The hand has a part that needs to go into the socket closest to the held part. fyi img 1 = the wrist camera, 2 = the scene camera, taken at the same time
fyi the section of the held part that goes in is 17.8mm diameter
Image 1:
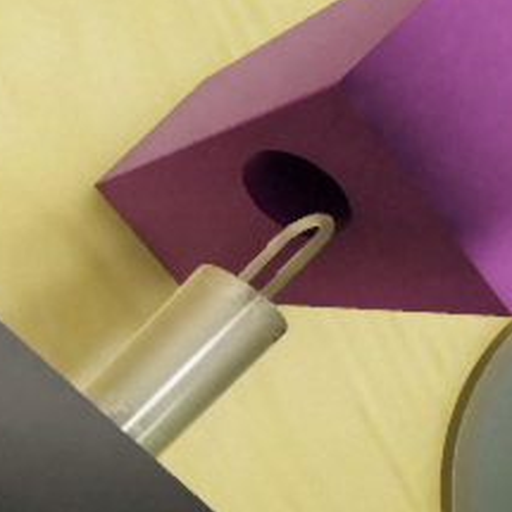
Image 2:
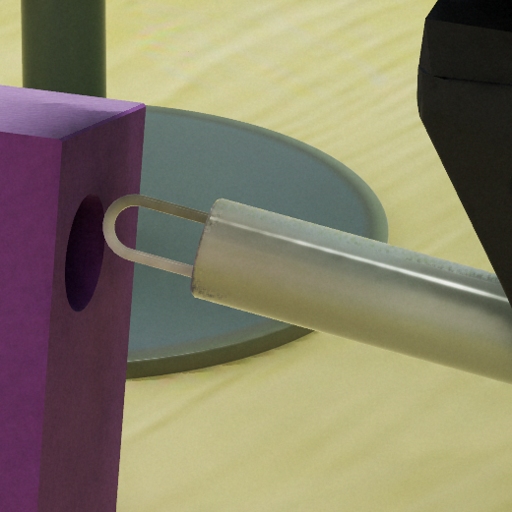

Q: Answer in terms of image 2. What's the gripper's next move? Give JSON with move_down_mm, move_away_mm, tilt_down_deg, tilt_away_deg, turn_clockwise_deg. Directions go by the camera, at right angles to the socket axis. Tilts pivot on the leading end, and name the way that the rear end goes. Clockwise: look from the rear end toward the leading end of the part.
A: {"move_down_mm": 6.3, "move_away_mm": -2.7, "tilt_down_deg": -7, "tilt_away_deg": -8, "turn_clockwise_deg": 0}
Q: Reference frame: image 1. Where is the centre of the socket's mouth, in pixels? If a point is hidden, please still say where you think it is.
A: (293, 196)
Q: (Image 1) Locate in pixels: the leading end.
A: (323, 215)
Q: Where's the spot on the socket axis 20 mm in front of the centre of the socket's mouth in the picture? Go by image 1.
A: (213, 272)
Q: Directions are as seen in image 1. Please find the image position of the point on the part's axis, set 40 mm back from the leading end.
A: (157, 385)
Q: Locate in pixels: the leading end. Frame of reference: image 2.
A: (103, 218)
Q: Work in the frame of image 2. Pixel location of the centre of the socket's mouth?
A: (85, 252)
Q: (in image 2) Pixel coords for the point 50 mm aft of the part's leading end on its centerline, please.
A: (379, 294)
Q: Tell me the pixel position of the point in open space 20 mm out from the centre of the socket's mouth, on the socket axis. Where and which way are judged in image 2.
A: (194, 267)
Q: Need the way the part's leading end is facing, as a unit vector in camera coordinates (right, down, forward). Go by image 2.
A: [-0.95, -0.27, 0.14]
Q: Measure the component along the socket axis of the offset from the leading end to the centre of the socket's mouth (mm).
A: 1.6 mm
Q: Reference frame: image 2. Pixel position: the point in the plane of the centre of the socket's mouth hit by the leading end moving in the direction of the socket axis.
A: (95, 217)
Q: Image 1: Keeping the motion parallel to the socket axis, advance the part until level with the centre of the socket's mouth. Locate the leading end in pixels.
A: (330, 208)
